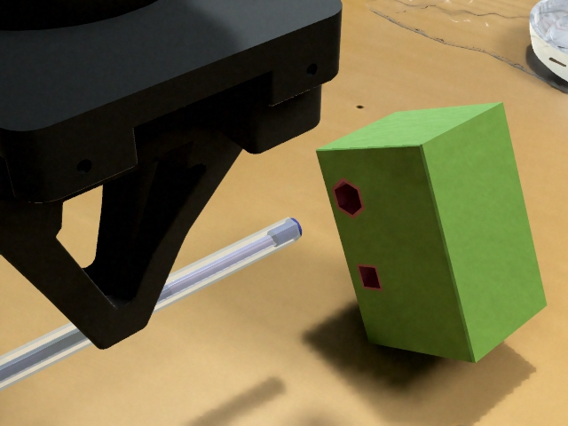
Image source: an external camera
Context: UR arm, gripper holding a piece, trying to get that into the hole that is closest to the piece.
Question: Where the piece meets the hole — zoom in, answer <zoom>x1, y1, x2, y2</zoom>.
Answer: <zoom>230, 150, 410, 330</zoom>
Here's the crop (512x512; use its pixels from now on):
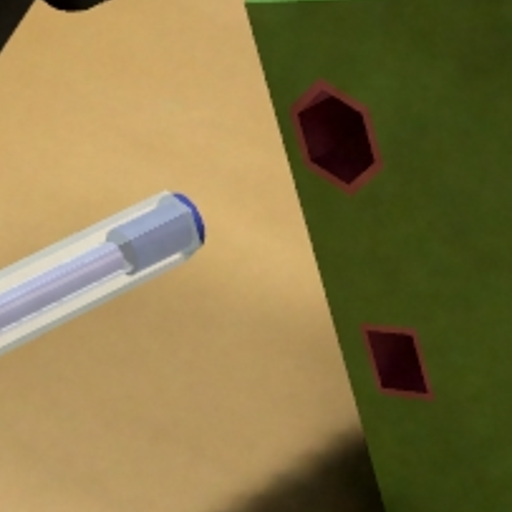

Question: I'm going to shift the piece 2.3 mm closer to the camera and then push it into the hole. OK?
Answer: No. Swing the piece's tail end 4° closer to the camera, pivoting on its leading end. Then make that move, and push it straight in.
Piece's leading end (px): x=186, y=216
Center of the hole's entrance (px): x=335, y=137
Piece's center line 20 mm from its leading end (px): x=37, y=290
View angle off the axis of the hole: 50°
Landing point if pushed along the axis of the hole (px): x=323, y=143
